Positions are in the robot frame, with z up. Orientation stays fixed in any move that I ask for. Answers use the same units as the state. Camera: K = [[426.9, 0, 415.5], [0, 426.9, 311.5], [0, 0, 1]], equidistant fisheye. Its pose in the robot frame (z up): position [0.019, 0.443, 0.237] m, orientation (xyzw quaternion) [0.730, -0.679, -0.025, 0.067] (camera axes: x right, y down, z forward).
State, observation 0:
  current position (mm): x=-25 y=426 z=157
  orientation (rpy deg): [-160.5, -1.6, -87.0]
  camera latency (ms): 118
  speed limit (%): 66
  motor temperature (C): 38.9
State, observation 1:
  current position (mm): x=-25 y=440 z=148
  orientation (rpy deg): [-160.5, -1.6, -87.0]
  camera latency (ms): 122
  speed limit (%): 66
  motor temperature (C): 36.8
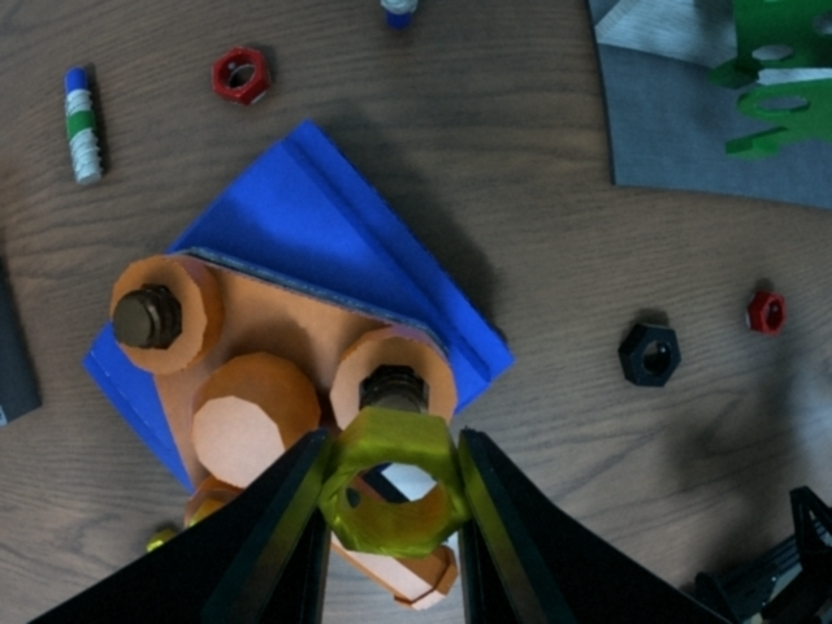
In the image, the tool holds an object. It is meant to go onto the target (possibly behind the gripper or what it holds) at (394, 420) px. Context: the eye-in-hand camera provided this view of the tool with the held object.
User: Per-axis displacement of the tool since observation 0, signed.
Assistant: x=0 y=14 z=-9

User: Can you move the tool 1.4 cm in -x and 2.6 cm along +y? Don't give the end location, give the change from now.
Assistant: x=-14 y=26 z=0
